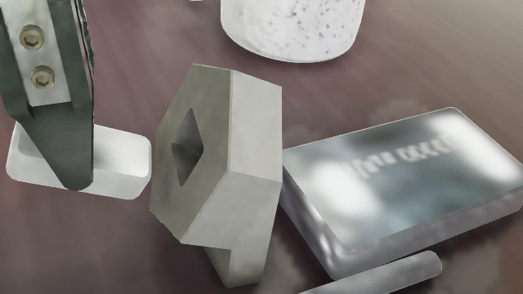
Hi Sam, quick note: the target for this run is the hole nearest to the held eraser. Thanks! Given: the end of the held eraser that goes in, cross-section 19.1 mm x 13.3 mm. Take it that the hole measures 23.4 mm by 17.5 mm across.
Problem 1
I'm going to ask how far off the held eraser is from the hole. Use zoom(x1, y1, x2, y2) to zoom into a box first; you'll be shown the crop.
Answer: zoom(0, 30, 260, 290)
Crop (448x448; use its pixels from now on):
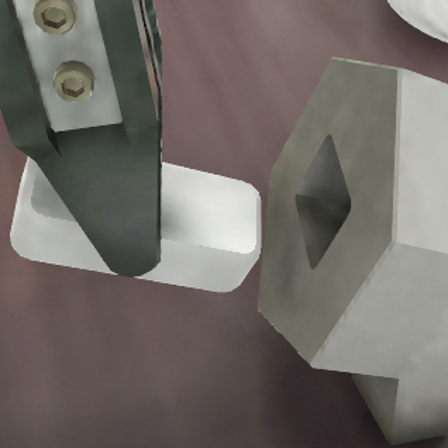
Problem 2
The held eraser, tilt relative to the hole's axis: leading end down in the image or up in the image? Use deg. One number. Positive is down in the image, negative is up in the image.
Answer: 0
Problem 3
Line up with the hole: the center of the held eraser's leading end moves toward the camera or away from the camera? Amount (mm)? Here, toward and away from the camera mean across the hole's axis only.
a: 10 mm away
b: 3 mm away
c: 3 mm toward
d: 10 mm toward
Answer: d
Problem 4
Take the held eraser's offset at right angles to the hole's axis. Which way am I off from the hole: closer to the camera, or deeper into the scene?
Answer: Deeper into the scene.
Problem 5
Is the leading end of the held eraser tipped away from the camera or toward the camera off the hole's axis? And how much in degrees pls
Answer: toward, 4°
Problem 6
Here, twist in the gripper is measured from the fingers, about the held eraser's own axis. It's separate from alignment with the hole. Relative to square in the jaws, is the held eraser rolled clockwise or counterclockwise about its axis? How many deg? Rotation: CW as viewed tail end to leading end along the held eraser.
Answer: clockwise, 21°
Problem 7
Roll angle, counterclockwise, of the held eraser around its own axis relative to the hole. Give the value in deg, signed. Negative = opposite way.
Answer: -14
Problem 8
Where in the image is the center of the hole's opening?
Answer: (321, 200)
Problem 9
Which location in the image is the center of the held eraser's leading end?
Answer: (252, 240)
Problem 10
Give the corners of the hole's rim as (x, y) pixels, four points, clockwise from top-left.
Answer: (329, 129), (353, 207), (311, 274), (293, 194)
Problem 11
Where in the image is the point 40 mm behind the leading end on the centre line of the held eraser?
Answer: (31, 196)
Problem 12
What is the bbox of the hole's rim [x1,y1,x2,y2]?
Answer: [293, 129, 353, 274]
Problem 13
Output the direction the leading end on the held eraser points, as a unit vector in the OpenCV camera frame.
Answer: [0.86, 0.22, 0.47]
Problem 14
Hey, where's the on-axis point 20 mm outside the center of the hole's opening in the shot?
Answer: (221, 176)
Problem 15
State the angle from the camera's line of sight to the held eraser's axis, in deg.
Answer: 75°
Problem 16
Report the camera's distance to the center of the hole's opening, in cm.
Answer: 16.5 cm
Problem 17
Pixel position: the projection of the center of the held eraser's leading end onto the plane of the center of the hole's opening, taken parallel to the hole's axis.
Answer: (290, 248)
